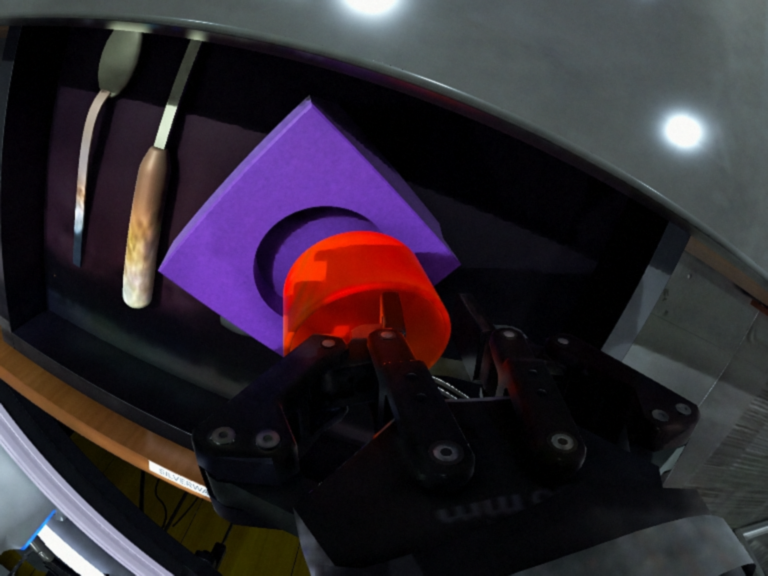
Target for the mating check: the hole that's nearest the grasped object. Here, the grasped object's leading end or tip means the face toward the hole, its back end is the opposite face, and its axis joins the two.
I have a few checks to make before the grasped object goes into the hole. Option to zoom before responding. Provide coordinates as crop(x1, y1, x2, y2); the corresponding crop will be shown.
crop(190, 150, 480, 440)
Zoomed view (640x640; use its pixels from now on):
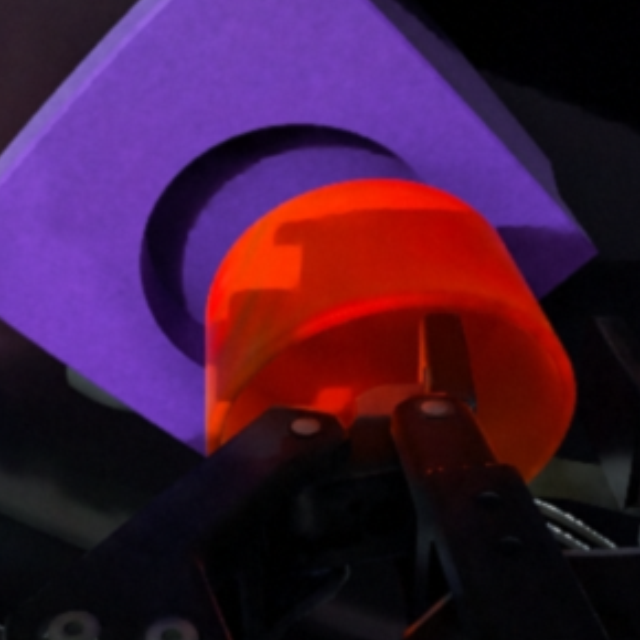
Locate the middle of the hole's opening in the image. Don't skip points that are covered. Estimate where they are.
(294, 268)
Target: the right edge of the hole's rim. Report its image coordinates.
(446, 240)
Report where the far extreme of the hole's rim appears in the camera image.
(320, 386)
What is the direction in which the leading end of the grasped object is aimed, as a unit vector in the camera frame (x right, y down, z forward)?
[-0.23, -0.65, 0.73]
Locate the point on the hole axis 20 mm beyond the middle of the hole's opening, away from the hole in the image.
(303, 328)
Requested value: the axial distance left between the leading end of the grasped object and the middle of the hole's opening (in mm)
11 mm
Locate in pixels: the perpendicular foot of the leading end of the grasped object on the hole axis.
(299, 299)
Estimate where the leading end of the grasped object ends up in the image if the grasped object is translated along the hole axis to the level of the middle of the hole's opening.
(352, 272)
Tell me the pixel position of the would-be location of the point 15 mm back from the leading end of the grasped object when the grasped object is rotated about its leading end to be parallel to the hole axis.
(371, 351)
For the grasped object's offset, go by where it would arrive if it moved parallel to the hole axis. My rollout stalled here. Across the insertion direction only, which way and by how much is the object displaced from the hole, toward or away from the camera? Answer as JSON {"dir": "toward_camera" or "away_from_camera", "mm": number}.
{"dir": "away_from_camera", "mm": 3}
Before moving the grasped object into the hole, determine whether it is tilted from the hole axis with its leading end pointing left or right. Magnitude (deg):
left, 1°
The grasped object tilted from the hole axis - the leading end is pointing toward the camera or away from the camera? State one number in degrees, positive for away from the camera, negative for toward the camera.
-7
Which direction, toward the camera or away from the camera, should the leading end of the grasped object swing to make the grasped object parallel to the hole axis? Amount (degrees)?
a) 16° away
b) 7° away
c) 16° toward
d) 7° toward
b
